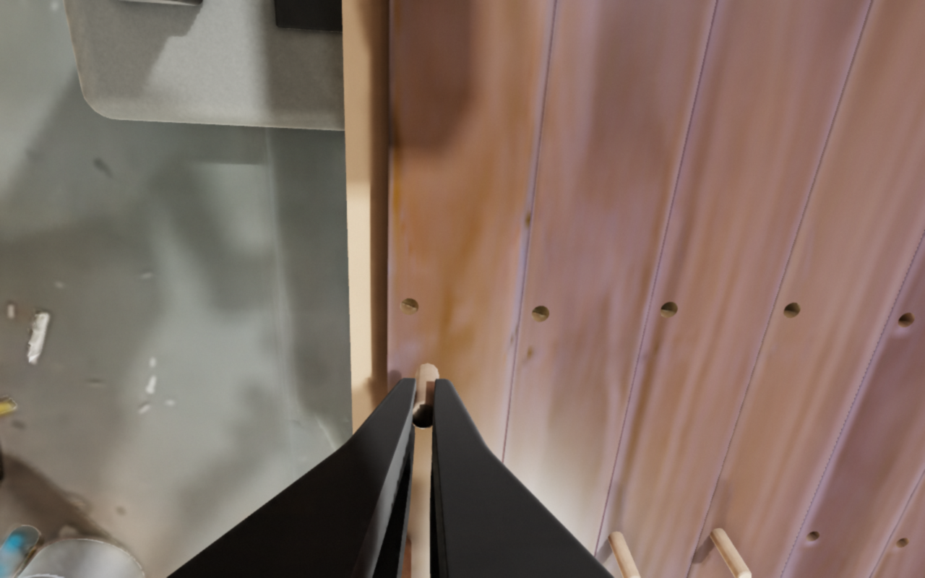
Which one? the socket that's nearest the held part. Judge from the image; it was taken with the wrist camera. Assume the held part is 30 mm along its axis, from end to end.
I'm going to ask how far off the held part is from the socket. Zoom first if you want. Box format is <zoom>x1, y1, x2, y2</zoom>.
<zoom>310, 240, 530, 460</zoom>
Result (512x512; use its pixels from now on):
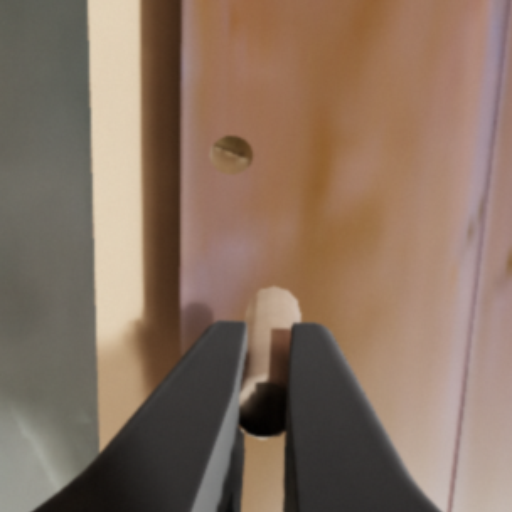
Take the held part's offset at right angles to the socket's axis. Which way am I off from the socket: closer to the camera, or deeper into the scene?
Deeper into the scene.
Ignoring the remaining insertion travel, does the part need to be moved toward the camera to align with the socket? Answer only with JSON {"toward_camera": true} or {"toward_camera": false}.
{"toward_camera": true}
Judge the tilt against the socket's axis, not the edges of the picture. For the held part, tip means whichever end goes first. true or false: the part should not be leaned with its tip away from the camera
true
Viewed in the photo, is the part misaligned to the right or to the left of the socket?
Right
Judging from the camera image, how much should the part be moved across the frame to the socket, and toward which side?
5 mm toward the left
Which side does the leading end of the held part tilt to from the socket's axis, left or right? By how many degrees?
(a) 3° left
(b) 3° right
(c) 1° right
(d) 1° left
b
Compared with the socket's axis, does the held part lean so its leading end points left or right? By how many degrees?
Right, 3°
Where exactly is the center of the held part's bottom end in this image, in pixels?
[273, 311]
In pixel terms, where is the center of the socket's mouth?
[231, 155]
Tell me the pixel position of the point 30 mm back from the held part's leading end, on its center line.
[263, 409]
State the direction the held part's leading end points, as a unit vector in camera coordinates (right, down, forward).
[-0.04, -0.11, 0.99]
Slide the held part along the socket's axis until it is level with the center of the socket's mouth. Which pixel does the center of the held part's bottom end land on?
[269, 179]
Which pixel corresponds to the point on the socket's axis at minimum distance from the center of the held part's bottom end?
[227, 283]
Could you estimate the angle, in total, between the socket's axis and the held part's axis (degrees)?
17°
